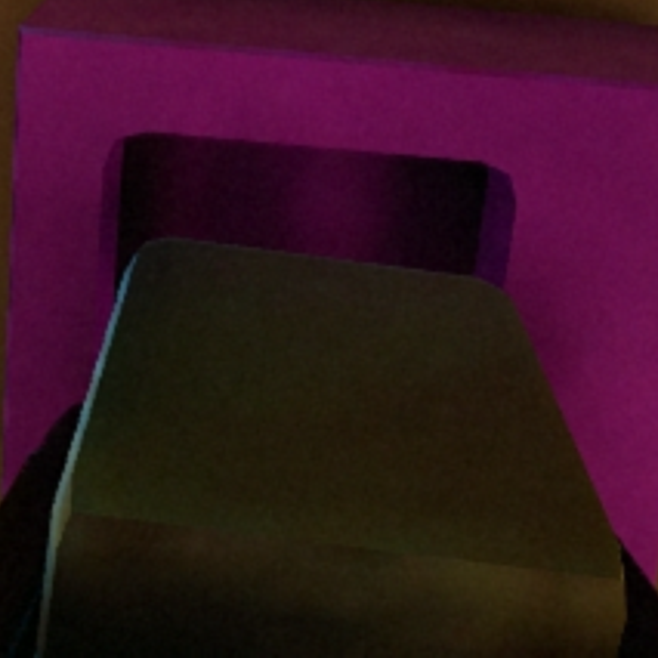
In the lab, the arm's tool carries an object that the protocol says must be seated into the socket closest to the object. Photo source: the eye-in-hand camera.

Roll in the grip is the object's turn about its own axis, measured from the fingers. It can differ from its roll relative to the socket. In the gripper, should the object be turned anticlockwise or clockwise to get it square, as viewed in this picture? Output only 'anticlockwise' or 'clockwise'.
anticlockwise
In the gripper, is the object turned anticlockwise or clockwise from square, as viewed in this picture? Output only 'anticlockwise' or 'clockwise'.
clockwise
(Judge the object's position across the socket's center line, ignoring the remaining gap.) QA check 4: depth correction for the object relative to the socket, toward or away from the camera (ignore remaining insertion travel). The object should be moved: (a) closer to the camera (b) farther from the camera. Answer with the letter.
a
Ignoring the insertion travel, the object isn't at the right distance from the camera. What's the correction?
Bring it closer to the camera.
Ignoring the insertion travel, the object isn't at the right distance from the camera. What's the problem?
It's too far from the camera.
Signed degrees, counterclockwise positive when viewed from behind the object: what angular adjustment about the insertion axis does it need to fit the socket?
+3
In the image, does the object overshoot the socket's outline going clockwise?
Yes.
